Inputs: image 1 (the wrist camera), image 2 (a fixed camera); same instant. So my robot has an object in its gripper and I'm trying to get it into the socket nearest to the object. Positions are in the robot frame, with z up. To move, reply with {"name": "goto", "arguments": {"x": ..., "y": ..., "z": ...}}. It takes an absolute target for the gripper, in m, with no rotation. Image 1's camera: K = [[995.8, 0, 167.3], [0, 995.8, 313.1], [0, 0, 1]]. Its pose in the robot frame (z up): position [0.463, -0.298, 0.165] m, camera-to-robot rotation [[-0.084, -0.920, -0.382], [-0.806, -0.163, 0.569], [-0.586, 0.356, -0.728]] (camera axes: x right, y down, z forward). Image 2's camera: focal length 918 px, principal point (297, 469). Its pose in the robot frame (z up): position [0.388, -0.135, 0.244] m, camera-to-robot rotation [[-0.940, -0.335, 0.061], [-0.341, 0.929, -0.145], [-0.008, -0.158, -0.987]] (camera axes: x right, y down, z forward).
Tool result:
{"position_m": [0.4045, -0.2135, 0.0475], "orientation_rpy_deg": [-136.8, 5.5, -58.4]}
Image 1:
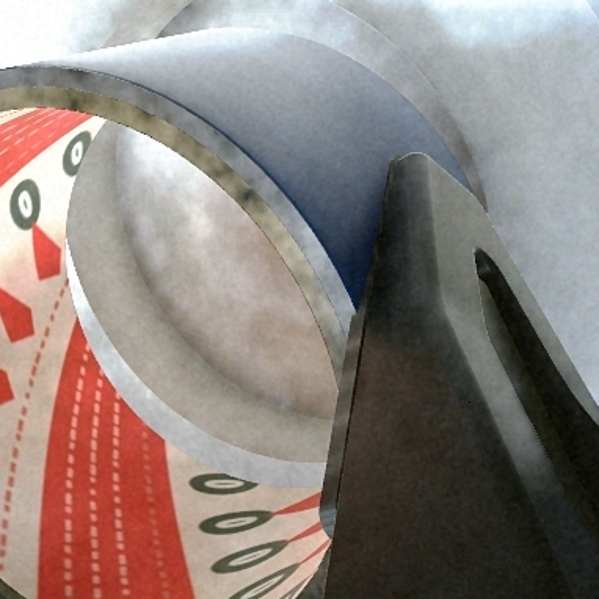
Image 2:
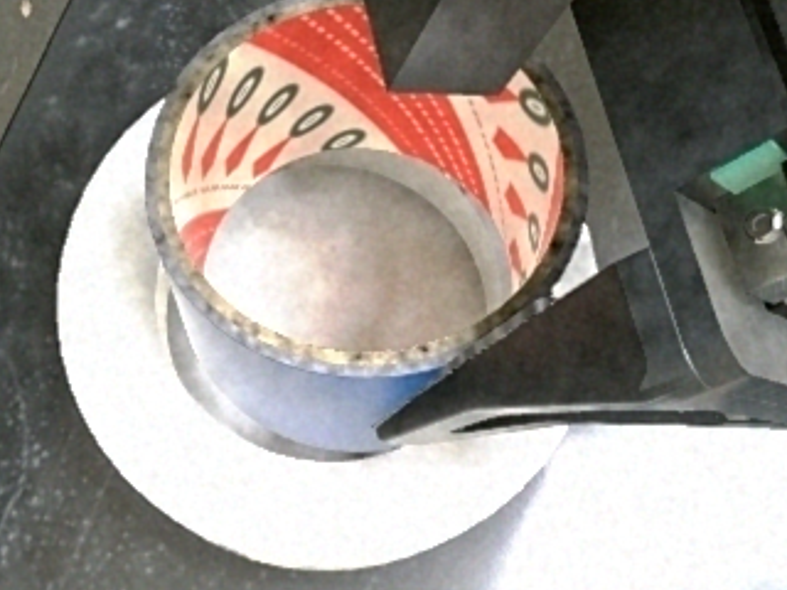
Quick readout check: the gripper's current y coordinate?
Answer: -0.2135
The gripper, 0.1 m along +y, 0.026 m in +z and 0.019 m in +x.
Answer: {"name": "goto", "arguments": {"x": 0.4235, "y": -0.1135, "z": 0.0735}}
